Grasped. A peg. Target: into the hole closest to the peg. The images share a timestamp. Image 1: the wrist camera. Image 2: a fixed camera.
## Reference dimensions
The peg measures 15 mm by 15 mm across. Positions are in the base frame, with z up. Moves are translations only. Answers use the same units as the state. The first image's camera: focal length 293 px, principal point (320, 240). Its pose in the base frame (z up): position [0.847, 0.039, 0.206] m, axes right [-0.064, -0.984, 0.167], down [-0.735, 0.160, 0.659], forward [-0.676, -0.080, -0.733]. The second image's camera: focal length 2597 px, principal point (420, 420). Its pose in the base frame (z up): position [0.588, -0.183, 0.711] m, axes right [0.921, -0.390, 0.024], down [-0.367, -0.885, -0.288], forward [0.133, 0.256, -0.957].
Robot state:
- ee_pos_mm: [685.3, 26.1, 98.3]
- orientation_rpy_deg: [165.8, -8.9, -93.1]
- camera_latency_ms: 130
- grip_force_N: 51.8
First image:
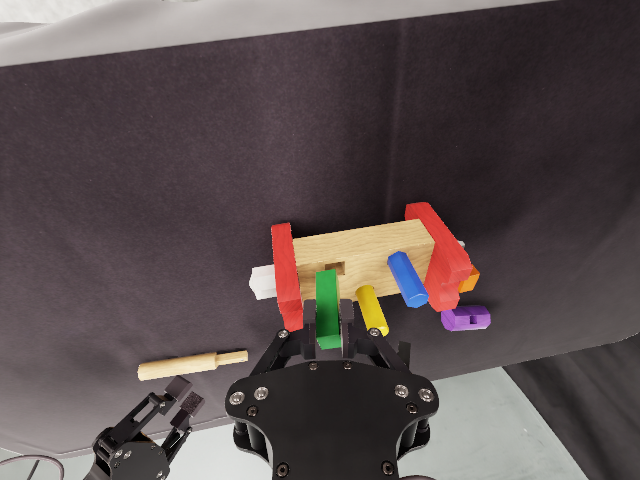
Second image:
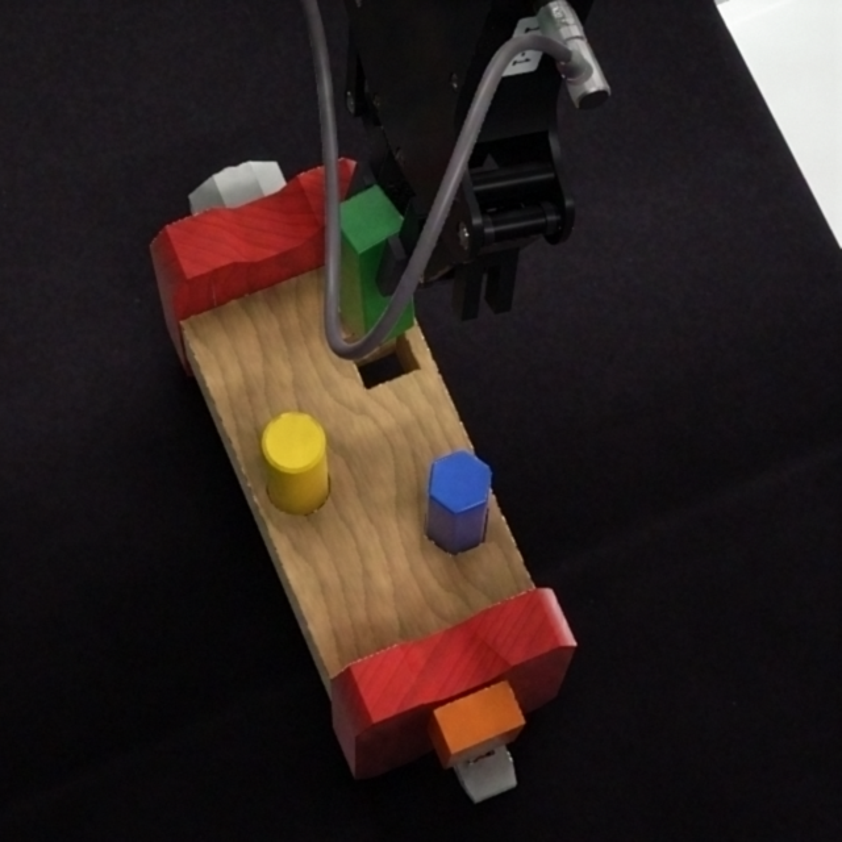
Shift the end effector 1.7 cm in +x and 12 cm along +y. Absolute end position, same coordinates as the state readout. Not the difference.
[702.3, 146.1, 98.3]
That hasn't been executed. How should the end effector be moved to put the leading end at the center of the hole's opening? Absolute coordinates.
[683.5, 18.9, 91.9]
